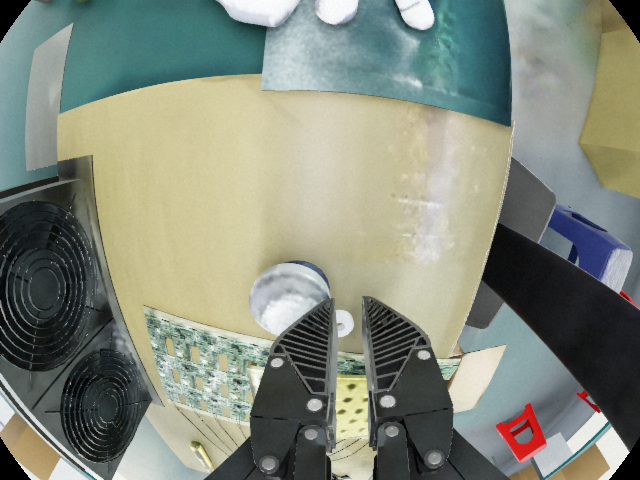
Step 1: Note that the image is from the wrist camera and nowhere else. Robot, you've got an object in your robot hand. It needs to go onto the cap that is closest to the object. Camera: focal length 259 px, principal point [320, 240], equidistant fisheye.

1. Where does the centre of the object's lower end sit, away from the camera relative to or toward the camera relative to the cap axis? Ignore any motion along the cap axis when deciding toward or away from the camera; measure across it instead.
away
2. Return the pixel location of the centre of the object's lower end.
[338, 321]
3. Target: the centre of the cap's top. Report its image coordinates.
[289, 308]
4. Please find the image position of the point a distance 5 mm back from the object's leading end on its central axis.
[339, 327]
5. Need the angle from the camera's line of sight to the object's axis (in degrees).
37.9°
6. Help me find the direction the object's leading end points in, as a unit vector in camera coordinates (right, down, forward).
[-0.06, -0.33, 0.94]
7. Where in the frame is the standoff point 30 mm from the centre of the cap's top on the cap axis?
[282, 344]
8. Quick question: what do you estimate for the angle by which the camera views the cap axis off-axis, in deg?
35.5°
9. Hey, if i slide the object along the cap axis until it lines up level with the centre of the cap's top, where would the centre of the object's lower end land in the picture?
[337, 316]
